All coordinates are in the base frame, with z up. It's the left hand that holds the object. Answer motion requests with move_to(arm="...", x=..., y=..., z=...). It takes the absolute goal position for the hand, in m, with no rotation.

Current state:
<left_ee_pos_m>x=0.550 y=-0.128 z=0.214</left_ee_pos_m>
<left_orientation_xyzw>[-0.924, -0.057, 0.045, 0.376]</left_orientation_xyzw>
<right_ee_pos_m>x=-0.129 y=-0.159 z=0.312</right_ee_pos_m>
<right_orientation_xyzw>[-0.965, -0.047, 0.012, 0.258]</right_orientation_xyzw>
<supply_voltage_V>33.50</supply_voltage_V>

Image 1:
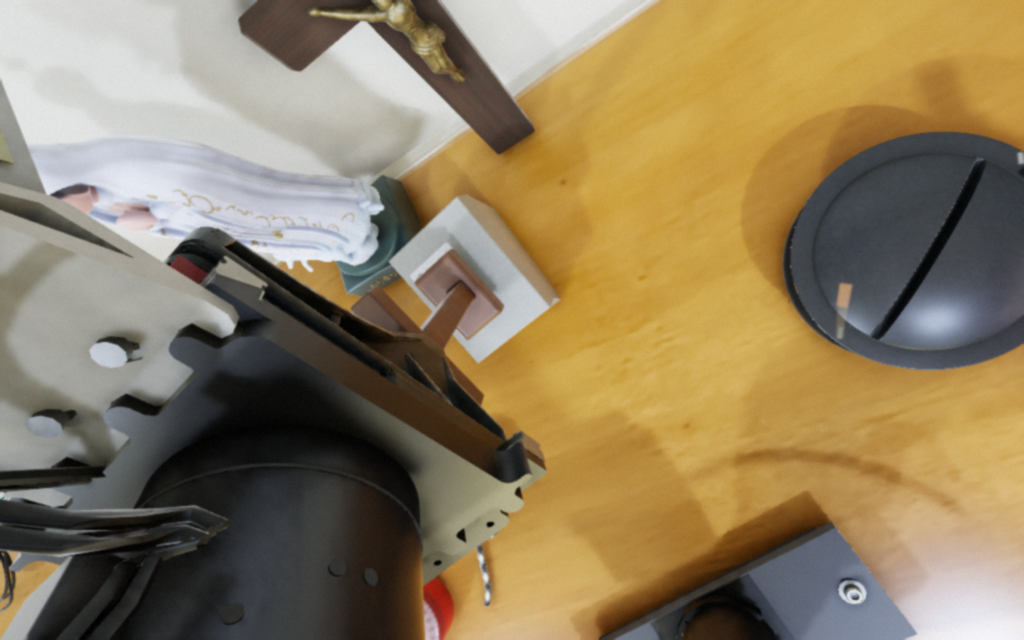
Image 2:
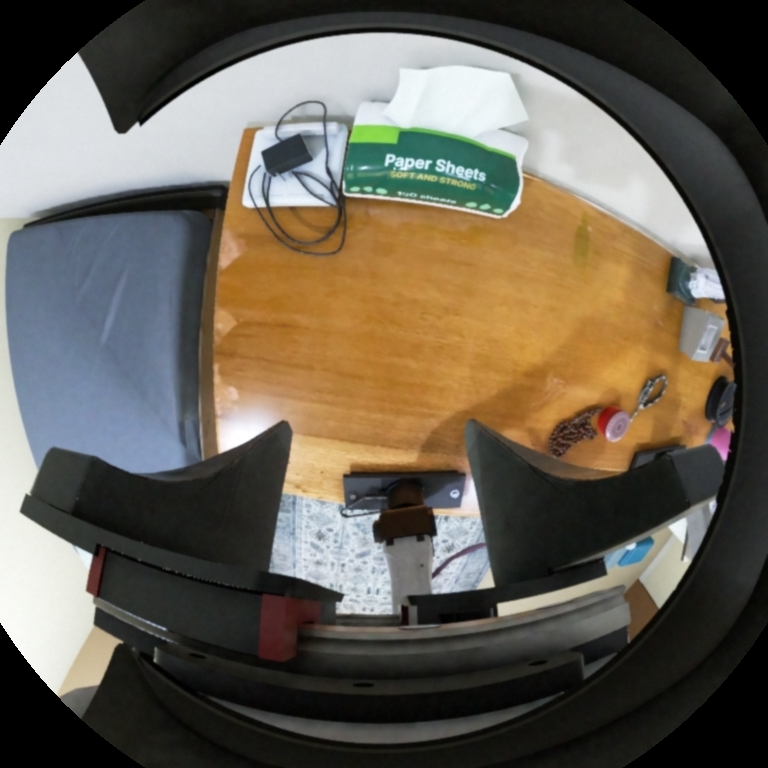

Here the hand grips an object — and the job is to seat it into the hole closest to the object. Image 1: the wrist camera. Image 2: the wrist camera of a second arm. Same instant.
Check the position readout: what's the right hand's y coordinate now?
-0.159 m
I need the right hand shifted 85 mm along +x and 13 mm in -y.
move_to(arm="right", x=-0.044, y=-0.172, z=0.312)
